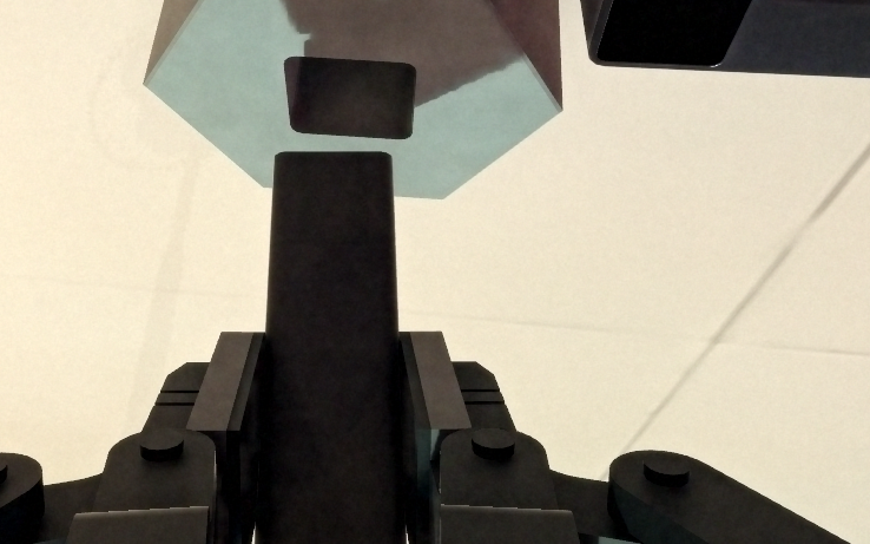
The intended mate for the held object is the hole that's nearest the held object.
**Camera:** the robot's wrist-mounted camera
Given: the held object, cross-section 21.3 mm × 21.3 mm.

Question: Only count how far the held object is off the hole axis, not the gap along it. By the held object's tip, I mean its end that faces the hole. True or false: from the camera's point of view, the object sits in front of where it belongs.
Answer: True
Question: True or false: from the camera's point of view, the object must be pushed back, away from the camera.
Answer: True
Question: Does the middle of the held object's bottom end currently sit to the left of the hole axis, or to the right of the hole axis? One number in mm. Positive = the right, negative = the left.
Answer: -1.5
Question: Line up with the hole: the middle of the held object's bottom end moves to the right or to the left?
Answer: right
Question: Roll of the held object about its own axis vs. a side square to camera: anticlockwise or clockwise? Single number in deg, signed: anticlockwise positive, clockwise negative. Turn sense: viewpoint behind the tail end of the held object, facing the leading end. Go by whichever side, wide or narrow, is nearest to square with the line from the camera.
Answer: +1
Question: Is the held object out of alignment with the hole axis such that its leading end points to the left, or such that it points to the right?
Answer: left
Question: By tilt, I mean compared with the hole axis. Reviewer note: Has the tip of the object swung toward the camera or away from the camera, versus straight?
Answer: The tip has swung 3° away from the camera.
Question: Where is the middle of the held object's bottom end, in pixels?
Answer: (333, 184)
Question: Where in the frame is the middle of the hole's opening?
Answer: (350, 100)
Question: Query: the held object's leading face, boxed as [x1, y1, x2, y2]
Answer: [273, 150, 393, 216]
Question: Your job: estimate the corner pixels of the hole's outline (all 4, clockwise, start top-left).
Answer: (282, 55), (417, 63), (411, 140), (291, 132)
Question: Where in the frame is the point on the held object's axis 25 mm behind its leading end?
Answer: (332, 304)
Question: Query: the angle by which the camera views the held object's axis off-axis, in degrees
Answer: 55
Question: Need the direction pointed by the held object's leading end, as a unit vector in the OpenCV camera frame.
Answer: [-0.01, -0.81, 0.59]
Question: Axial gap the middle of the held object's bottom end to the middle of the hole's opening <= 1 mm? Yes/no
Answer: no
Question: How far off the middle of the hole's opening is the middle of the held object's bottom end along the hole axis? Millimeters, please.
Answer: 23.1 mm
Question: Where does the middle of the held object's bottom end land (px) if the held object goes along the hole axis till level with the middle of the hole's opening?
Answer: (344, 86)
